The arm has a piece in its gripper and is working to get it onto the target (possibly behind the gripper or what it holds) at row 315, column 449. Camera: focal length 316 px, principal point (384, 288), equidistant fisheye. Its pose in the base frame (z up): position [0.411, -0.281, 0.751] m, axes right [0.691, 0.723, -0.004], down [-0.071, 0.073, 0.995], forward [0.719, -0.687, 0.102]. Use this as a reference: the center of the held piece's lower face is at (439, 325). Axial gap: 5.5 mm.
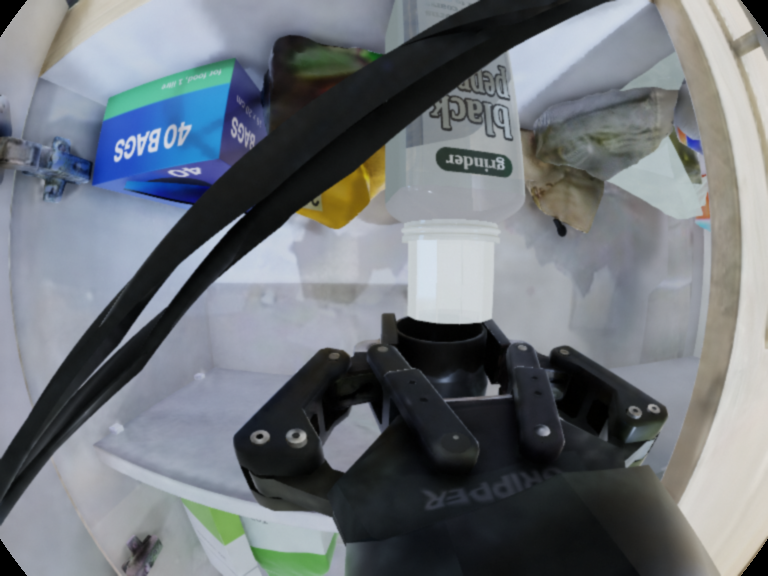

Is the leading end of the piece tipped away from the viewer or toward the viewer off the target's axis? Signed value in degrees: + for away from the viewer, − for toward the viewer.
-6
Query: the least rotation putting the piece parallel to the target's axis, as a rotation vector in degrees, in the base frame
[-4, -5, 0]
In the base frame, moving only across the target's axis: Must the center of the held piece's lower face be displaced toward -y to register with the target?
no
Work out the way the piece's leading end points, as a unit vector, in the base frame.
[-0.09, 0.07, -0.99]
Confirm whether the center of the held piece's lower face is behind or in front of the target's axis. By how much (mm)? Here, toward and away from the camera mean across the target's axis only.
Unclear from this view: somewhere between 8.0 mm in front and 4.0 mm behind. A closer look or another angle would help.
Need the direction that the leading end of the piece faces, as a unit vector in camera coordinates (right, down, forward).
[-0.01, -0.98, -0.21]
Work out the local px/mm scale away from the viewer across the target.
0.4
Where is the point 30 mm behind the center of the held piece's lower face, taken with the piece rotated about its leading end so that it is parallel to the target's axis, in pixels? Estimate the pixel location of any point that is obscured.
(437, 382)
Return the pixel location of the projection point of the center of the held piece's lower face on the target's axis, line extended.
(449, 326)
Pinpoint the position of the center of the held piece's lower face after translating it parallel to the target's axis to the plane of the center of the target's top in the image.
(440, 314)
